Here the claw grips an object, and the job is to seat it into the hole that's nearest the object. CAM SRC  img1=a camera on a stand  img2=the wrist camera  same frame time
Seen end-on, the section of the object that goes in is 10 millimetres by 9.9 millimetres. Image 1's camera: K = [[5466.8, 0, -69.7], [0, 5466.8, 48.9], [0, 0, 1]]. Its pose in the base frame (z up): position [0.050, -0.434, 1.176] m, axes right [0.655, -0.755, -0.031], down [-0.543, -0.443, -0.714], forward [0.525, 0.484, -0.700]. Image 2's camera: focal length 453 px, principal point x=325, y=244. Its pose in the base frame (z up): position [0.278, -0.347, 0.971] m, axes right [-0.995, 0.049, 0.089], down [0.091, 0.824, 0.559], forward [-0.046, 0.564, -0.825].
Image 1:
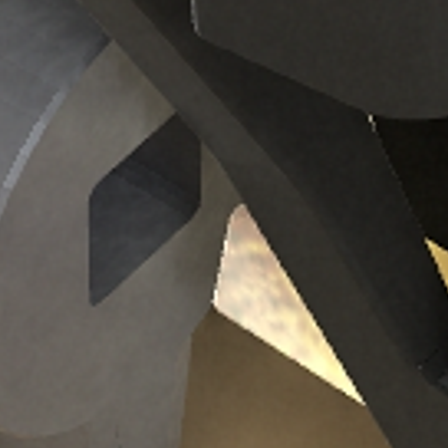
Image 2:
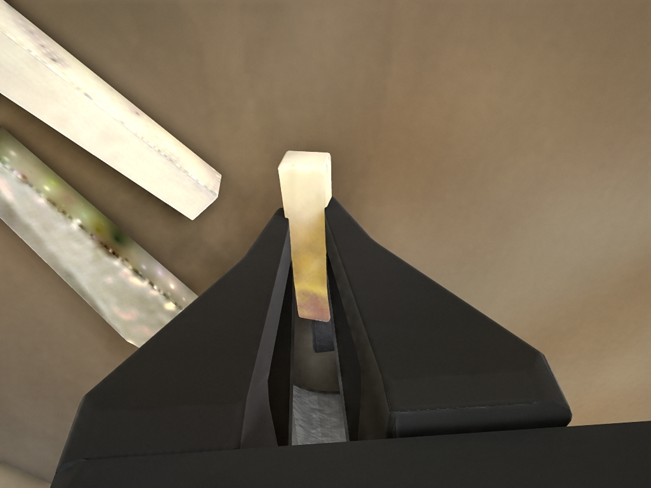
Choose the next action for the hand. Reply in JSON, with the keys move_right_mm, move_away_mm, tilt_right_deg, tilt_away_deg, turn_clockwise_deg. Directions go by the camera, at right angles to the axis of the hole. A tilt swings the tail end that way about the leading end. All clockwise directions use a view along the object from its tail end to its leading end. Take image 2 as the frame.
{"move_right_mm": 4.7, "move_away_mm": -2.9, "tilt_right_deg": 0, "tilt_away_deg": -1, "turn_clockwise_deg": -13}

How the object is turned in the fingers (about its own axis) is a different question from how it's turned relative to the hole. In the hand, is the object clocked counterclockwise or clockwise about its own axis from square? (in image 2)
clockwise

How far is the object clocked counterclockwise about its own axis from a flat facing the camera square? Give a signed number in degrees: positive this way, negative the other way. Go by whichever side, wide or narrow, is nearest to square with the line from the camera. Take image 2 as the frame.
-12
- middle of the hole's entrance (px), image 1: x=145, y=200
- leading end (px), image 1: x=251, y=235
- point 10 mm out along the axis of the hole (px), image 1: x=248, y=261
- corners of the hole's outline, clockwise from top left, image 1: x=88, y=188, x=201, y=89, x=200, y=213, x=89, y=311
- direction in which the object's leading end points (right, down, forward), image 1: [-0.75, -0.46, 0.47]
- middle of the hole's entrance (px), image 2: x=334, y=333
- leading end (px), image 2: x=317, y=310
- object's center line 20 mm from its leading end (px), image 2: x=313, y=253
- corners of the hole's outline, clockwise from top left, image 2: x=310, y=319, x=354, y=315, x=361, y=348, x=313, y=353
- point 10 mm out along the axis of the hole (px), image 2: x=333, y=307
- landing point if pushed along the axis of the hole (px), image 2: x=318, y=327
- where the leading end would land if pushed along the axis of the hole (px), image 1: x=183, y=195

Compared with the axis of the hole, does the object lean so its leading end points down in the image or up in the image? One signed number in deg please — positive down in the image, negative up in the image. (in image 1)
-1
